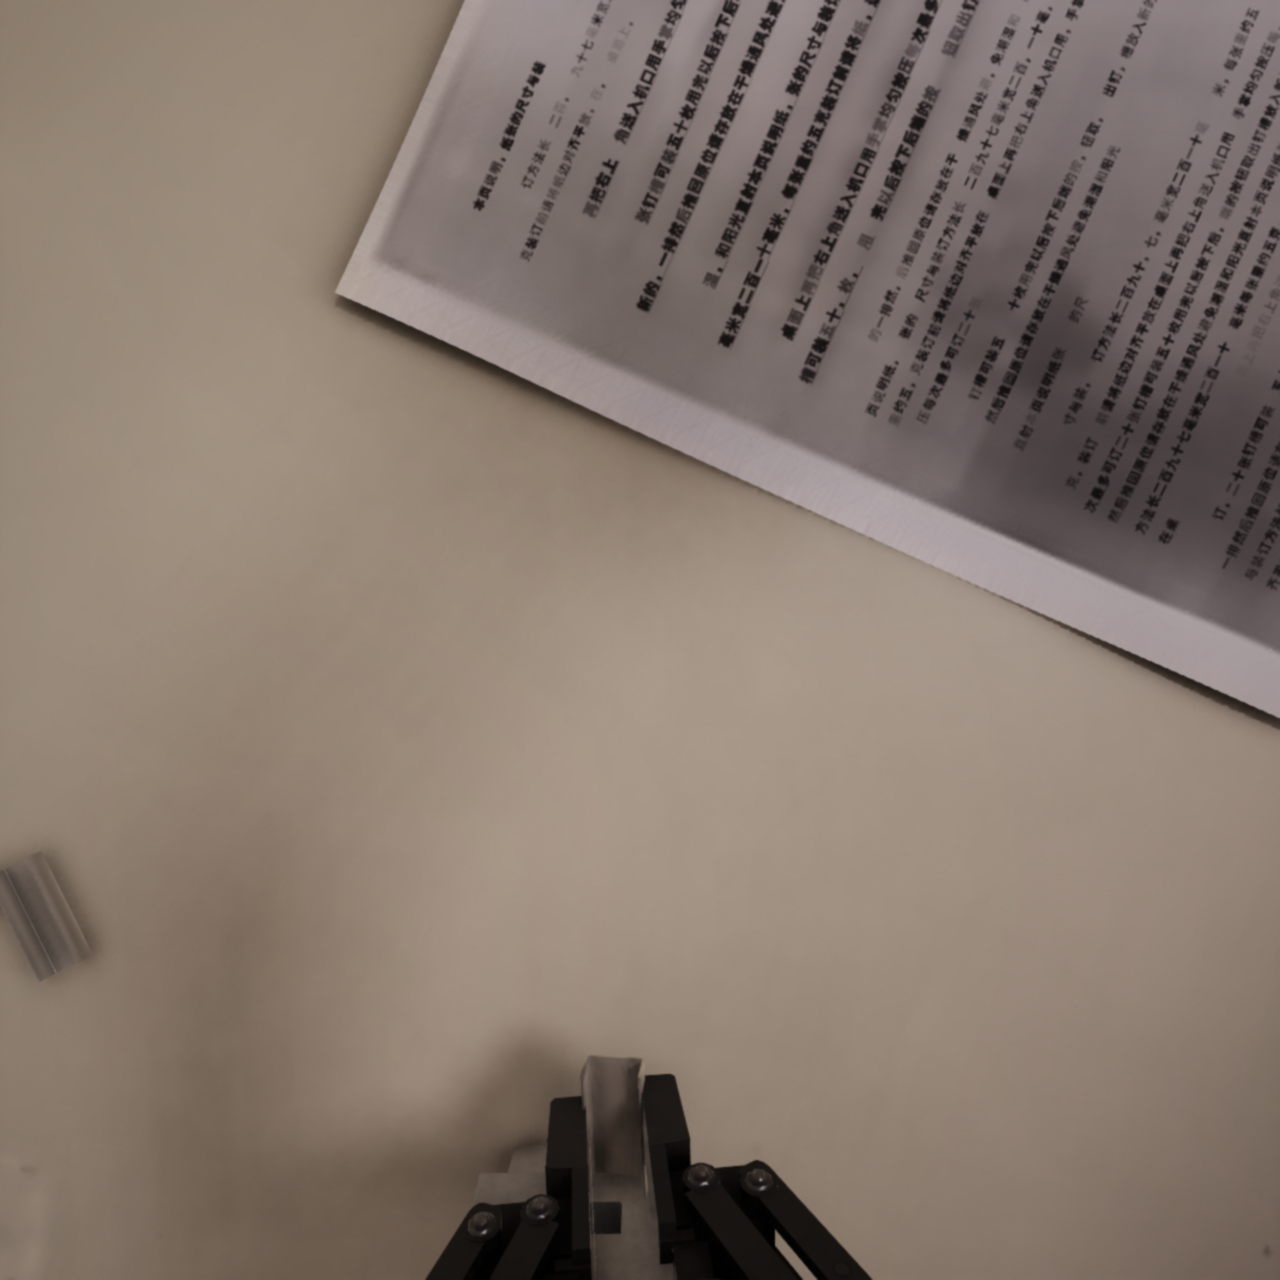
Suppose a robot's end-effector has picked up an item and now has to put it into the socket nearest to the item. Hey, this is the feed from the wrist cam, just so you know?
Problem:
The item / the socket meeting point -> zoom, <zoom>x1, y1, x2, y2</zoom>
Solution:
<zoom>500, 1010, 770, 1280</zoom>
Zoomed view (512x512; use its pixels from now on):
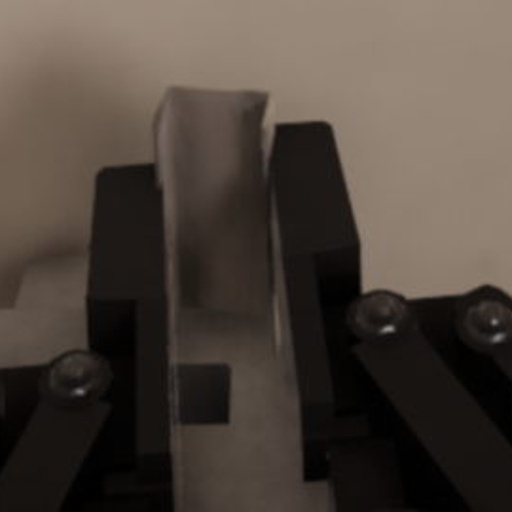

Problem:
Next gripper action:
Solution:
Swing the item's rear end 7.9° to the near side, pivoting on its leading end. Turn it 7.3° counterclockwise, as seen from its rear end. Shift the item 7 mm left. Then push it straight in.

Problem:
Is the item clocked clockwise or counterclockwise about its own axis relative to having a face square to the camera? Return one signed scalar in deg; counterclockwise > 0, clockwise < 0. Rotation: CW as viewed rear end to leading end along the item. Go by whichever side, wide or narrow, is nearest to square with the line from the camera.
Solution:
-12.3

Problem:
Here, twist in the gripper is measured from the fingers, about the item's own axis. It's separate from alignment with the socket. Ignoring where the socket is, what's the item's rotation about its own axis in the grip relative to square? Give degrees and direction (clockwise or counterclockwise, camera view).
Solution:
13.2° clockwise
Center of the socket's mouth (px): (171, 394)
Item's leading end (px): (226, 330)
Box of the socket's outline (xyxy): [109, 363, 231, 426]
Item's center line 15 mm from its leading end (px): (219, 210)

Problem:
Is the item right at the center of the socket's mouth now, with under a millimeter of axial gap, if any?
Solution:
No
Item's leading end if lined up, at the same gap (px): (167, 339)
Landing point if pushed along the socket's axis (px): (229, 385)
